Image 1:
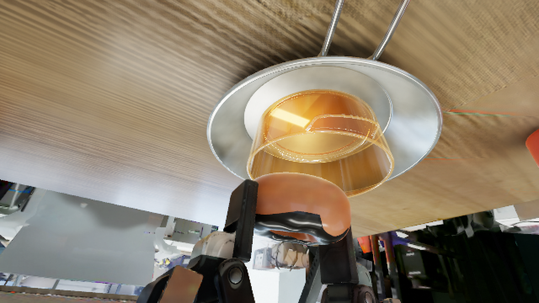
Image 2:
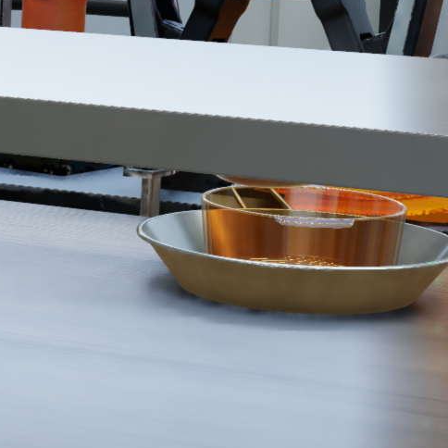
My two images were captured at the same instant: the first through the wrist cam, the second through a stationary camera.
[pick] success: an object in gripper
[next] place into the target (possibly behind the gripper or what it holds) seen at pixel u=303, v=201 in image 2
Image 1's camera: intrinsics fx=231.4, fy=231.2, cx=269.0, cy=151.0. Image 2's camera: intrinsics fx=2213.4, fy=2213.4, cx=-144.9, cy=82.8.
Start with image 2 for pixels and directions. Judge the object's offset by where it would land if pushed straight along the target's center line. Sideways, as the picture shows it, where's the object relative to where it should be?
Too far left

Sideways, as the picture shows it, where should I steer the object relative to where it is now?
Further right

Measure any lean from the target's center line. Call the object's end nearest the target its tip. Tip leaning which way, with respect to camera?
Away from the camera.

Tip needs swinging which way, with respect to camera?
Toward the camera.
